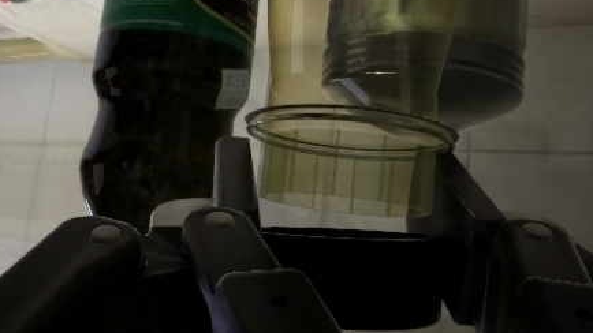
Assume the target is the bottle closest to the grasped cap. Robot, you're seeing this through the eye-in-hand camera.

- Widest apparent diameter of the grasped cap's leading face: 205 px
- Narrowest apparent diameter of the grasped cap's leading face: 10 px
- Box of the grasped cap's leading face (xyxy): [239, 225, 444, 240]
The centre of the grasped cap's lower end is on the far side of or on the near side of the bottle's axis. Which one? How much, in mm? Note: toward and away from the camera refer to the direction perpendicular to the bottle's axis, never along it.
Unclear from this view: probably between 3.0 mm to the near side and 8.0 mm to the far side. I'd look again from closer, or from another side.
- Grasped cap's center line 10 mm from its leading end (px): (338, 282)
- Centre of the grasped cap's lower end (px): (339, 232)
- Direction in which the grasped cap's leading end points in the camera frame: [0.04, -0.99, 0.12]
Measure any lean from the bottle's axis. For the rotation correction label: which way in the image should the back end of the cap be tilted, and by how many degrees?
Left, 3°
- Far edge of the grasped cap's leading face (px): (339, 227)
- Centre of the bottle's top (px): (342, 205)
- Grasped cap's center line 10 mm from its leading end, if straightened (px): (335, 282)
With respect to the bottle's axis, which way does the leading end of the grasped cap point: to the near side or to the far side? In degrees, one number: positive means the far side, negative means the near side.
-7
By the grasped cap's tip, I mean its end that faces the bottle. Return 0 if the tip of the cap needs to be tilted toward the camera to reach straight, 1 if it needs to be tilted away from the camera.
1
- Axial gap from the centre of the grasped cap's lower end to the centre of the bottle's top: 5.3 mm
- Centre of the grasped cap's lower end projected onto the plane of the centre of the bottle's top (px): (341, 205)
